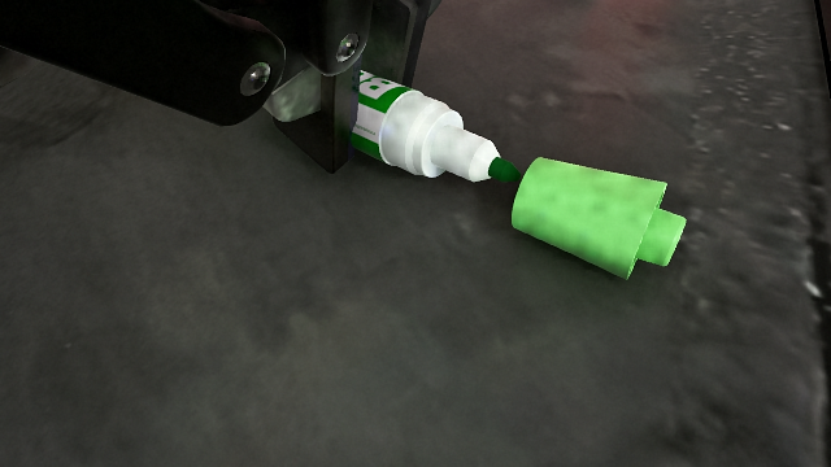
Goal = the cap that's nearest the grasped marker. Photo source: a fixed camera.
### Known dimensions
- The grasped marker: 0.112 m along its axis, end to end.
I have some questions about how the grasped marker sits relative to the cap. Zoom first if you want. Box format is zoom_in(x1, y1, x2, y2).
zoom_in(350, 80, 580, 310)
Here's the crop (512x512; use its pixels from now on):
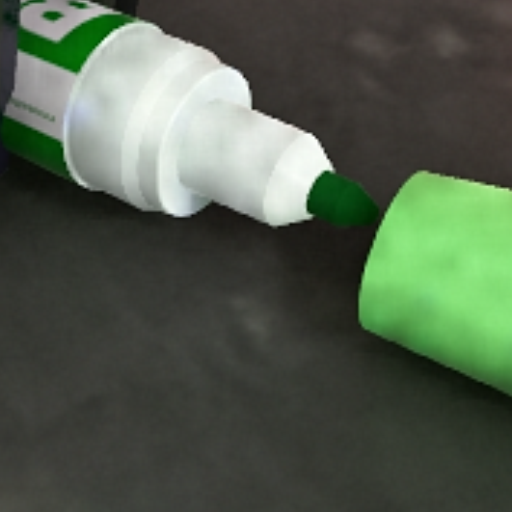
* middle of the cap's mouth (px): (395,251)
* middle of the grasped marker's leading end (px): (375,216)
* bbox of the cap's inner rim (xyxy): [361, 179, 427, 321]
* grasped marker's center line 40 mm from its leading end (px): (53,79)
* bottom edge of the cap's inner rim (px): (369,322)
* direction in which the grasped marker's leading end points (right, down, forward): [0.77, 0.43, -0.48]
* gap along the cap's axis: 0.21 cm
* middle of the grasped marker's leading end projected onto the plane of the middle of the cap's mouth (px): (397,223)

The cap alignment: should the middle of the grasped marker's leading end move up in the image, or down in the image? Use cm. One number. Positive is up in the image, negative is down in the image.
-0.24

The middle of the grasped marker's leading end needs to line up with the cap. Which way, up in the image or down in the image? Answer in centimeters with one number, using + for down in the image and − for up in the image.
0.24

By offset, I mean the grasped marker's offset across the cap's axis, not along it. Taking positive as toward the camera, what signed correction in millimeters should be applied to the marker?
-2.5 mm

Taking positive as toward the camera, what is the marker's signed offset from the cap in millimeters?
+2.5 mm

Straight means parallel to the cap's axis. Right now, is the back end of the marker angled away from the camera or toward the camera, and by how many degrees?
Away from the camera, 3 degrees

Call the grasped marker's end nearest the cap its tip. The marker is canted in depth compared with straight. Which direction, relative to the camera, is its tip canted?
Toward the camera

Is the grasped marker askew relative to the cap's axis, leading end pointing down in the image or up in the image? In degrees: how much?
down, 5°
